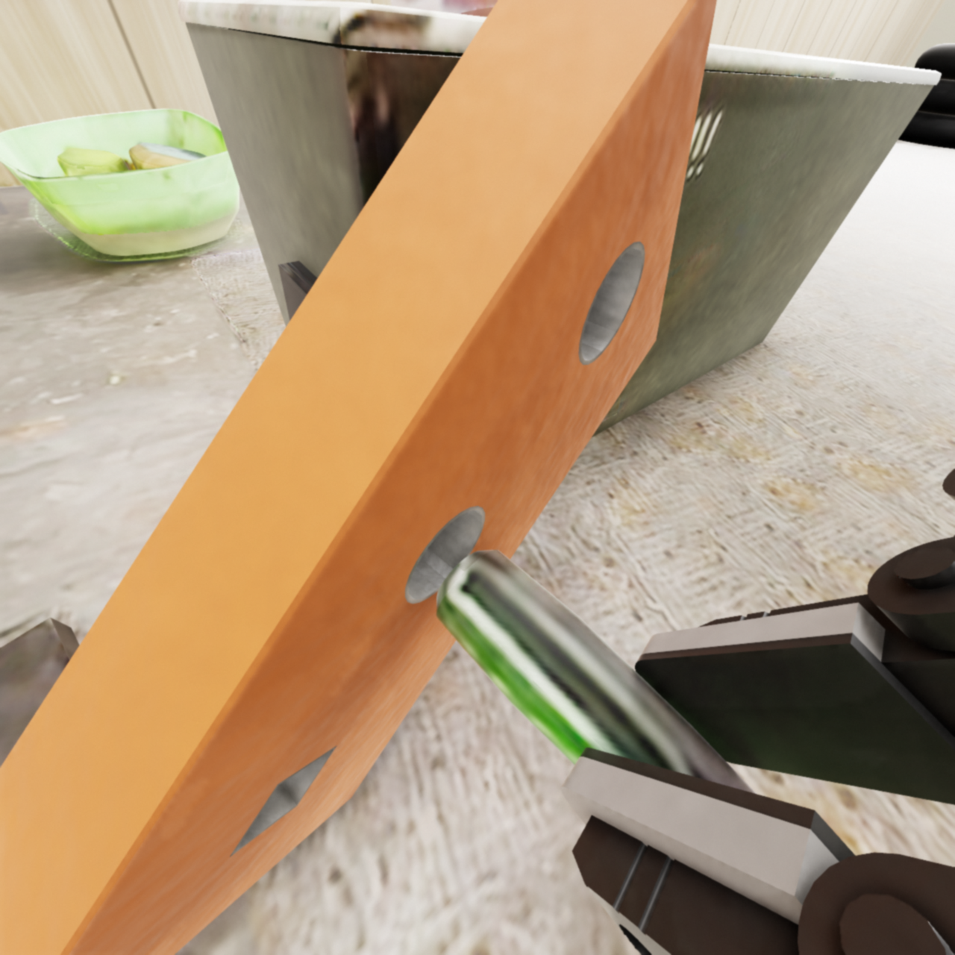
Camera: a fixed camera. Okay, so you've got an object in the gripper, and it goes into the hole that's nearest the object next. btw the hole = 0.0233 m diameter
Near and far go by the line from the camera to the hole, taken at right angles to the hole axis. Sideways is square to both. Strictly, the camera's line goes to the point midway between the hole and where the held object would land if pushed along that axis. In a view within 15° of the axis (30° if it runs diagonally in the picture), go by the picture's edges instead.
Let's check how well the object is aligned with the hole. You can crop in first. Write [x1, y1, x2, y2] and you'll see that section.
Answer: [280, 350, 740, 810]
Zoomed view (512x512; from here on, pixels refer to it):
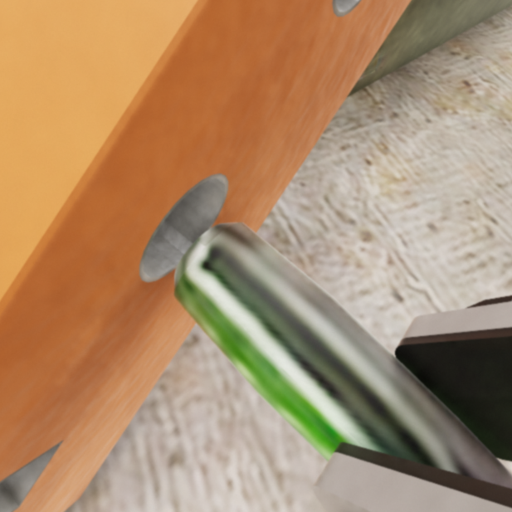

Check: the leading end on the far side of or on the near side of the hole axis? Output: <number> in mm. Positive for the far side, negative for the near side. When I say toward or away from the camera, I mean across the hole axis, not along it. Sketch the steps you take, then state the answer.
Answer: Leading end at (200, 250), hole at (187, 228)
Gap along the axis ≈ 3.9 mm
Pushed straight in, it lands at (186, 239)
Its miss has a component of 5.9 px to the far side
Scale that way ≈ 1.64 px/mm
Offset = 5.9 / 1.64 = 3.6 mm
Answer: 3.6

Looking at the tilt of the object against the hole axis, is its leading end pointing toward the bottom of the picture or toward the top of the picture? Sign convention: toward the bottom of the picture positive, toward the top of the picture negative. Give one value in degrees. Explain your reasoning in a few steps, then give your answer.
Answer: Leading end at (200, 250)
30 mm back along its center line: (322, 368)
If it were straight, that would be at (330, 356)
The difference has a component of 14.1 px toward the bottom of the picture
At about 5.99 px/mm, that's 14.1 / 5.99 = 2.4 mm
Its back end leans asin(2.4 / 30) = 5° that way, so its leading end points toward the top of the picture
Answer: -5
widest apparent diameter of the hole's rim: 123 px
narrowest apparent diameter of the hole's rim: 41 px
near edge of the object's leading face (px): (190, 242)
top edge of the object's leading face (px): (228, 219)
